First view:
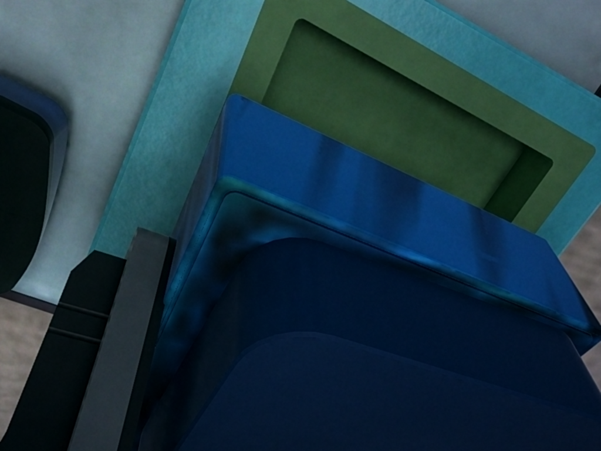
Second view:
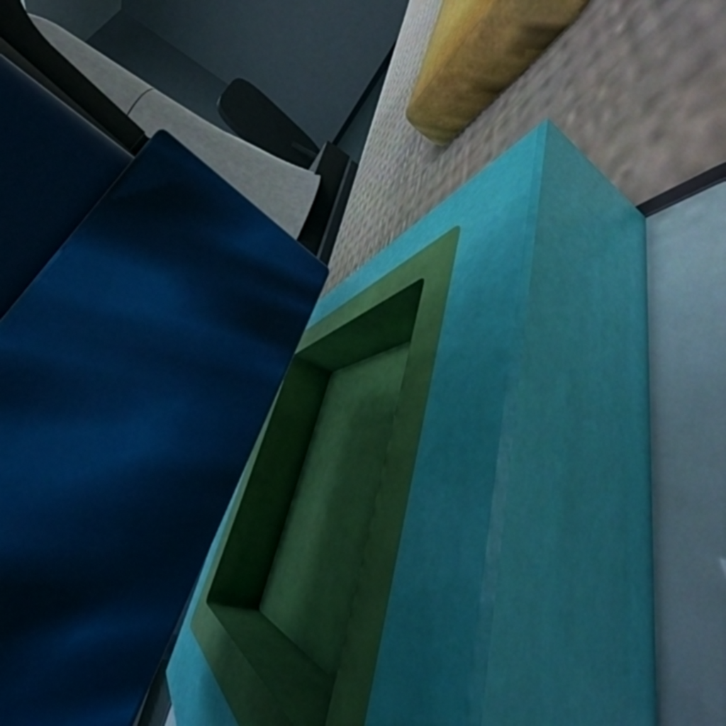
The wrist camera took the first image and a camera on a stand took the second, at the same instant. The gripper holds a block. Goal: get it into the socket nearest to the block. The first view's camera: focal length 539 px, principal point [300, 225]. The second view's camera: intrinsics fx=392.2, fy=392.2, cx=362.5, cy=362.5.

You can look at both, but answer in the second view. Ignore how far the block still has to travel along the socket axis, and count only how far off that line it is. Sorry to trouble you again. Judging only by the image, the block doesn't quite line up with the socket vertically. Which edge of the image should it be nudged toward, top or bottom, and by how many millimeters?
Top, 10 mm
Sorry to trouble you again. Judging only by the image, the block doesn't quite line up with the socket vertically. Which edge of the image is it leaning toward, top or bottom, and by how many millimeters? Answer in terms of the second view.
Bottom, 10 mm
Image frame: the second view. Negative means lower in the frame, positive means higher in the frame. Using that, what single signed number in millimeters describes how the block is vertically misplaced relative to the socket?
-10 mm
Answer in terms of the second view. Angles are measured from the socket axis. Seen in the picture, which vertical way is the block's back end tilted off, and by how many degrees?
Up, 5°
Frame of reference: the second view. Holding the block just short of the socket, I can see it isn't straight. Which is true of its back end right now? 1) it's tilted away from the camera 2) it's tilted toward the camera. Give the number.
2
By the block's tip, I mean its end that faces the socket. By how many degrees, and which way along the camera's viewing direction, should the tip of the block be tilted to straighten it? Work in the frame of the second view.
11° toward the camera
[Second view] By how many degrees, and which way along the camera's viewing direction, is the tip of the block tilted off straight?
11° away from the camera
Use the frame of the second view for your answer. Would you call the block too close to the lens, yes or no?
Yes
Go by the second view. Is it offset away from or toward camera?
Toward
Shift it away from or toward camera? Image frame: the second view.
Away
